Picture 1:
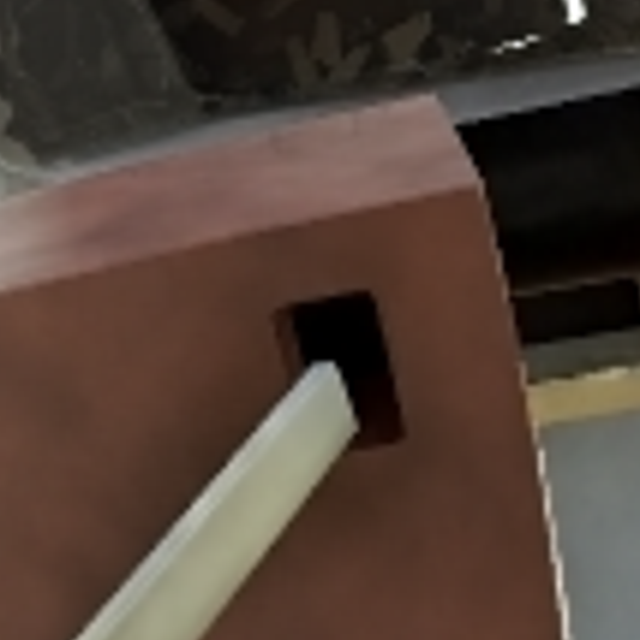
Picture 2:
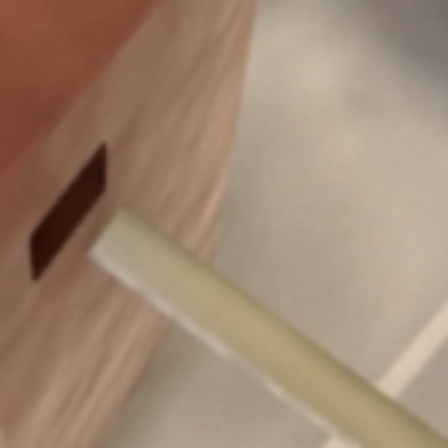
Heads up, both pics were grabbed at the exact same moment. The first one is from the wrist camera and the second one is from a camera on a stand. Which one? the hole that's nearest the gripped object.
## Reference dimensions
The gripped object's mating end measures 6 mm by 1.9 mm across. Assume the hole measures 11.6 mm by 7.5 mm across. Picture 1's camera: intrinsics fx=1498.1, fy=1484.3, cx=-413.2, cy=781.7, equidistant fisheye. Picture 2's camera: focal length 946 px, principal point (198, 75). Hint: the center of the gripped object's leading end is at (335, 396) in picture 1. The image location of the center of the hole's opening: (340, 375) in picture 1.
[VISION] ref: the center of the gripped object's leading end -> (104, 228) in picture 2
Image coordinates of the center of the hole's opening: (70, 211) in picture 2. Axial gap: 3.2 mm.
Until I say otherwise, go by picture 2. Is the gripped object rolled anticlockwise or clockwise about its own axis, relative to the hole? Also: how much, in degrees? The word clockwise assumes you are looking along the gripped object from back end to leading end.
6° anticlockwise
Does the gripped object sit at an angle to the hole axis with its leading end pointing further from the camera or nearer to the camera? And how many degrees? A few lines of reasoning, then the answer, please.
If it were straight, the gripped object would be seen about 74° from end-on
It's seen about 93° from end-on
Its back end leans 93 - 74 = 19° further from the camera, so its leading end points nearer to the camera
So: 19° nearer
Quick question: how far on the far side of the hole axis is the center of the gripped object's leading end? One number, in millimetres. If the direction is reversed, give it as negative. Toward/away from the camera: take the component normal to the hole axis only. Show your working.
Picture 2: leading end at (104, 228), hole at (70, 211)
Picture 1: leading end at (335, 396), hole at (340, 375)
Let g be the gap along the axis, d the offset away from picture 2's camera, and s the offset downward in picture 2
s ≈ 0.0 mm
In picture 2 it looks 3.2 mm out along the axis: 0.95 g + 0.32 d = 3.2
In picture 1 it looks -0.4 mm across the axis (right is positive): -0.77 d - 0.64 s = -0.4
Solving: g = 3.2 mm, d = 0.5 mm
So: 0.5
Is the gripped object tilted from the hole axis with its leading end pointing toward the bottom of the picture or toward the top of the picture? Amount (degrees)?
7° up
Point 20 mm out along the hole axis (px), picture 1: (344, 492)
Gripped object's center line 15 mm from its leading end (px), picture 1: (260, 506)
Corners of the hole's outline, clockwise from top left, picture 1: (268, 309), (371, 288), (407, 441), (308, 459)
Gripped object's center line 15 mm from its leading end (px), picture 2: (251, 325)
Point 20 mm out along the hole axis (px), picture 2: (284, 320)
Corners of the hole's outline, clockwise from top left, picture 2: (106, 137), (106, 189), (33, 286), (28, 237)
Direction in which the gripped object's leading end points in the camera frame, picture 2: [-0.83, -0.56, -0.04]
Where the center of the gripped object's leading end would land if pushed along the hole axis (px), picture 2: (72, 211)
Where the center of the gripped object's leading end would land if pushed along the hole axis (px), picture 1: (334, 381)
